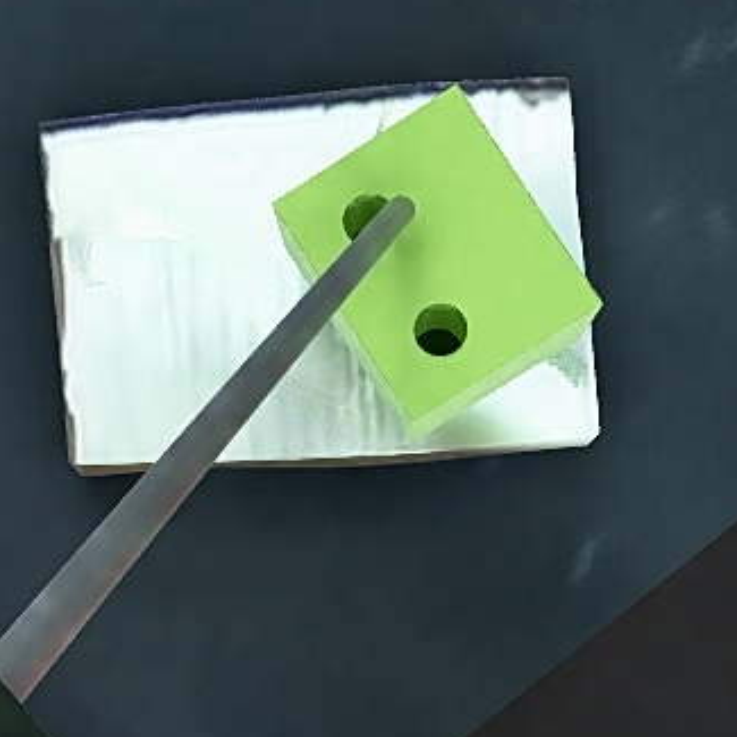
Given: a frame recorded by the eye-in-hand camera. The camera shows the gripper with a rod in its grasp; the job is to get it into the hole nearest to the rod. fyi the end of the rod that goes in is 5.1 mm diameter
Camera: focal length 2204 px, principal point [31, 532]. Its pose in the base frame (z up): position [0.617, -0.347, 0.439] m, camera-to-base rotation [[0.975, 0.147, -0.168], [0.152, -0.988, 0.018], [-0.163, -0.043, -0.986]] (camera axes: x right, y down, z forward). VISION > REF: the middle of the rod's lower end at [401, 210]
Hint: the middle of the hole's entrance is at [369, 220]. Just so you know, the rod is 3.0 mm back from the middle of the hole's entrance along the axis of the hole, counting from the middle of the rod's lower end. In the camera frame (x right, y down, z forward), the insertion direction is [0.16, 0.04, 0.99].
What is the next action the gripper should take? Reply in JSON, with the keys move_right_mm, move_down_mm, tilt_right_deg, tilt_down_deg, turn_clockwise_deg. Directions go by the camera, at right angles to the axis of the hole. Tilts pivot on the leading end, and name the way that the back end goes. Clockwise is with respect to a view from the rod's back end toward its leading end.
{"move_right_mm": -5.2, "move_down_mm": 1.1, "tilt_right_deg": 10, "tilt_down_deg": -22, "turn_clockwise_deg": 0}
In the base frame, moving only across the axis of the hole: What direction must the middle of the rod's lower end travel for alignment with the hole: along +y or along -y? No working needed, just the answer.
-y
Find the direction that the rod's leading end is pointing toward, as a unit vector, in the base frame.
[0.11, 0.39, -0.91]
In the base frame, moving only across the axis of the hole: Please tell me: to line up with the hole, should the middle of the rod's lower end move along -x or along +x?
-x
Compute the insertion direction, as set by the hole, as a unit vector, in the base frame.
[0.00, 0.00, -1.00]
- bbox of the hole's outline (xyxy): [342, 193, 397, 247]
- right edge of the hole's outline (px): [397, 219]
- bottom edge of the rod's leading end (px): [402, 224]
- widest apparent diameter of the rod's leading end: 30 px
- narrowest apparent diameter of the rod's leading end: 29 px
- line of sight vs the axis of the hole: 10°
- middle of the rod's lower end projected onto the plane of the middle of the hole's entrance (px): [400, 213]
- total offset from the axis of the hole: 5.3 mm
